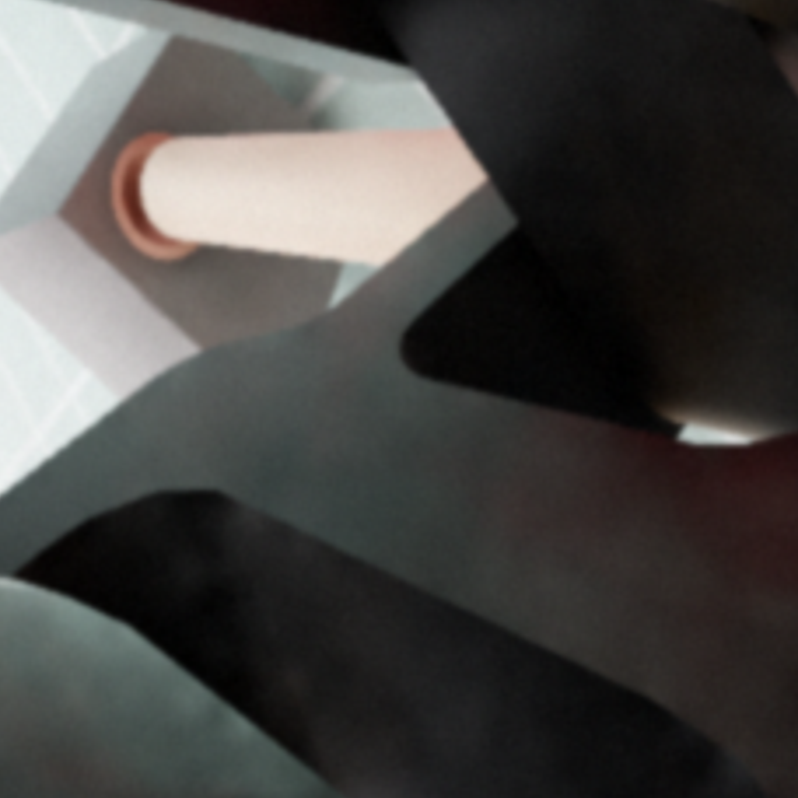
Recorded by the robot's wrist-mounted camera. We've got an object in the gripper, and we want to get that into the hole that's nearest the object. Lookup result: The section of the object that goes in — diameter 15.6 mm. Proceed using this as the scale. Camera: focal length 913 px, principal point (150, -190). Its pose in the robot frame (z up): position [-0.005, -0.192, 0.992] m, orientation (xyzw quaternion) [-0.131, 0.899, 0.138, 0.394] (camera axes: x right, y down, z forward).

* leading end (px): (172, 187)
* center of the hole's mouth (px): (163, 194)
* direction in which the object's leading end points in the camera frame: [-0.51, 0.31, 0.80]
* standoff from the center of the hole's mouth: 7.3 mm
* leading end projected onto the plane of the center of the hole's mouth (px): (150, 195)
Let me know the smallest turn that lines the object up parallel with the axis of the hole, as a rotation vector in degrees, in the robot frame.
[4, -4, 10]
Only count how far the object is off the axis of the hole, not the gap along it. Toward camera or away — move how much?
2.7 mm away from the camera.
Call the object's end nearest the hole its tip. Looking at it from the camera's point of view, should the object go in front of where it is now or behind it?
behind
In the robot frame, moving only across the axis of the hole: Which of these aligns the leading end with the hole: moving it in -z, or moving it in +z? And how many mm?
-z, 2.6 mm
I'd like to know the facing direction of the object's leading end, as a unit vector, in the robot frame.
[0.77, 0.63, -0.10]
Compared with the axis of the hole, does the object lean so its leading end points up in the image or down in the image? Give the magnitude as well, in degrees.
up, 11 degrees
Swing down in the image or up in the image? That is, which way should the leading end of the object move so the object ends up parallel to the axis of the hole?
down
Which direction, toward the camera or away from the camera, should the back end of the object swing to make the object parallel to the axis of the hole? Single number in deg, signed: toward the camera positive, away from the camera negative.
-4
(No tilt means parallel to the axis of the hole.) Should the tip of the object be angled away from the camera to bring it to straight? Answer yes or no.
no
